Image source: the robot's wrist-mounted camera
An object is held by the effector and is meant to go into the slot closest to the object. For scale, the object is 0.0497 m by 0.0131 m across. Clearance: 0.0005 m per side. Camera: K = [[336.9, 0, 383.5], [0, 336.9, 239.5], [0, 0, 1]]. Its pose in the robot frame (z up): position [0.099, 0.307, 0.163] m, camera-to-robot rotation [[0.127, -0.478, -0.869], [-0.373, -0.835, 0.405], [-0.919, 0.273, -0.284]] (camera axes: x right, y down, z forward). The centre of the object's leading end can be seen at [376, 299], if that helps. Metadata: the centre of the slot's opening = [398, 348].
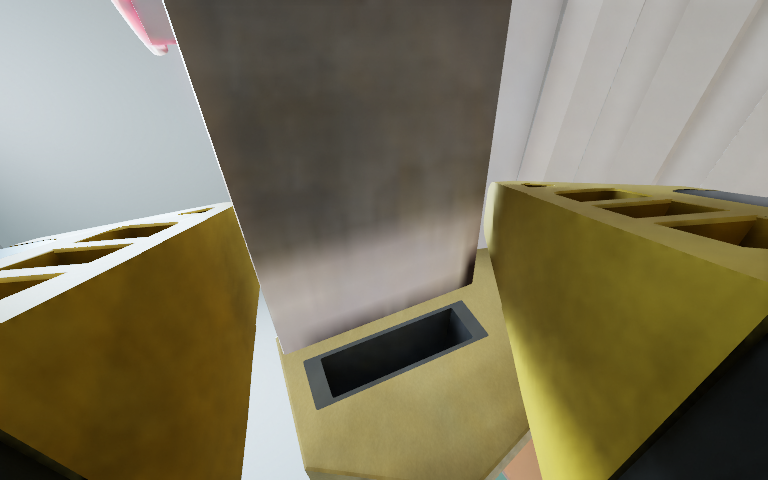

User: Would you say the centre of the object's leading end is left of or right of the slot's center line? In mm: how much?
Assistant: left, 6.1 mm
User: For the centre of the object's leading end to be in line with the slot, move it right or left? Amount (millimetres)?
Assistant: right, 6.1 mm
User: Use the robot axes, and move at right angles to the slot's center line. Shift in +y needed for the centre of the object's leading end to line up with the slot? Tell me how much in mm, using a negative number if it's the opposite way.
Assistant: +3.8
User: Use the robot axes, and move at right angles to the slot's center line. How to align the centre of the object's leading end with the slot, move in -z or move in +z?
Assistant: -z
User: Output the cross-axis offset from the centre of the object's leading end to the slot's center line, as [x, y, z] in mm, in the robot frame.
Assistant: [-1.5, 3.8, -8.4]
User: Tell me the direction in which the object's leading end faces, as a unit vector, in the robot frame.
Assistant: [-0.88, -0.47, 0.02]
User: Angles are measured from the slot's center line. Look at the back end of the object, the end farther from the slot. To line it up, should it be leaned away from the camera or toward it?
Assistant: Toward it
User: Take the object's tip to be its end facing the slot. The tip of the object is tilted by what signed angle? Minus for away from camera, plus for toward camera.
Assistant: +6°
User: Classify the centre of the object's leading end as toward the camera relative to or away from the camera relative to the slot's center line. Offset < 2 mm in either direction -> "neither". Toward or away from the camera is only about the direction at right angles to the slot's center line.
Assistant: toward
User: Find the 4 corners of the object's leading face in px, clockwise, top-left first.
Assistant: [273, 315], [445, 257], [472, 284], [284, 356]
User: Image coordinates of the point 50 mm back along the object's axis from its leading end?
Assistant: [360, 88]
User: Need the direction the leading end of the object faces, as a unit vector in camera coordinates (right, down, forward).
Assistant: [0.04, 0.82, 0.57]
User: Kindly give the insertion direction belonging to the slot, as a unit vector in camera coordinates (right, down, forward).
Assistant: [0.02, 0.75, 0.66]
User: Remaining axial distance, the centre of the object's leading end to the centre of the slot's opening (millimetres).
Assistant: 34.8 mm
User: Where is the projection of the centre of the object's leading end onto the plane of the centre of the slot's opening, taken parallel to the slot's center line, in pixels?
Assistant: [380, 367]
